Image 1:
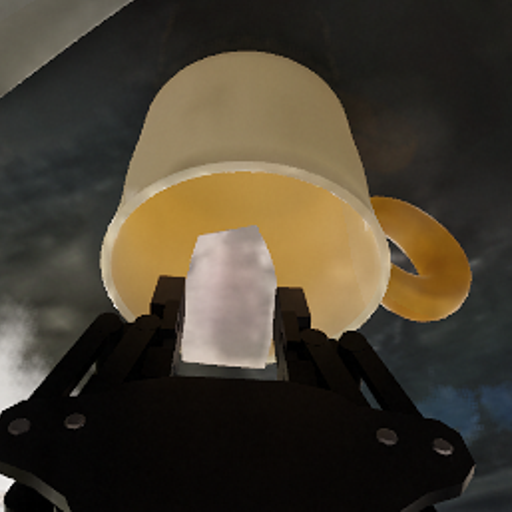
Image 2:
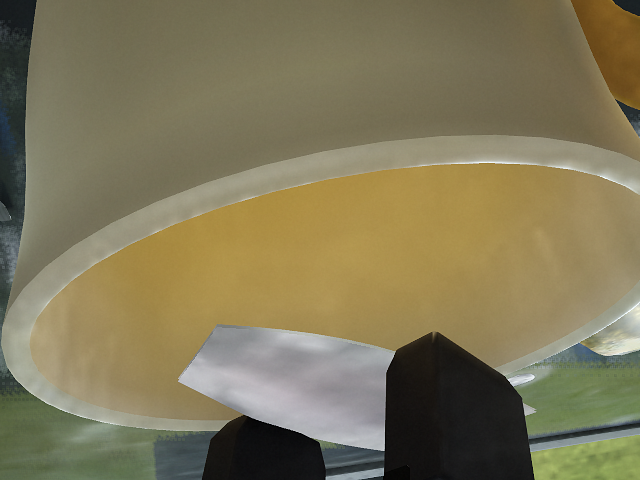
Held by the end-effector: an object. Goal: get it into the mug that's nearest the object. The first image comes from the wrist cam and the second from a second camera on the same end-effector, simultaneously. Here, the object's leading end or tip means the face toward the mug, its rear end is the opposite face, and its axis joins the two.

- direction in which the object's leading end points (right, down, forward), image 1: [0.03, -0.48, 0.87]
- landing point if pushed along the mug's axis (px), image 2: (329,350)

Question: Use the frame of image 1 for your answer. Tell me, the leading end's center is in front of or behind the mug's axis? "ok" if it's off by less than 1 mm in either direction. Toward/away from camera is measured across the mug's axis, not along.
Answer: in front

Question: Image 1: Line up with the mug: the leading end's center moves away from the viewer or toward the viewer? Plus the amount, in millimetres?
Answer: 1.5 mm away
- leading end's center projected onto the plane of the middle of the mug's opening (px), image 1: (232,276)
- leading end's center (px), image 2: (334,376)
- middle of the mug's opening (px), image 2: (353,341)
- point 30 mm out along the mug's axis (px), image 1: (243,361)
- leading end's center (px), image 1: (232,285)
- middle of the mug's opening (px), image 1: (244,279)

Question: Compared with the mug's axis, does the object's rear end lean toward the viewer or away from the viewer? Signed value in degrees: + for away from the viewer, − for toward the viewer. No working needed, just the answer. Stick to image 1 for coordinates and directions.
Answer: -6
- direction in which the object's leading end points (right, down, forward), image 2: [-0.08, -0.84, 0.54]

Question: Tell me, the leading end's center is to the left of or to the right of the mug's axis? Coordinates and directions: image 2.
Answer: left

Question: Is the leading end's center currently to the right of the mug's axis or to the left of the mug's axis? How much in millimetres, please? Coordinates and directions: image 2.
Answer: 3.7 mm left

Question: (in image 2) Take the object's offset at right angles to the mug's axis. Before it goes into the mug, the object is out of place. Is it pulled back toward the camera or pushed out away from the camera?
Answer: Pushed out

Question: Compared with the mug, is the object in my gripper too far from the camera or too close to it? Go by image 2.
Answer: It's too far from the camera.
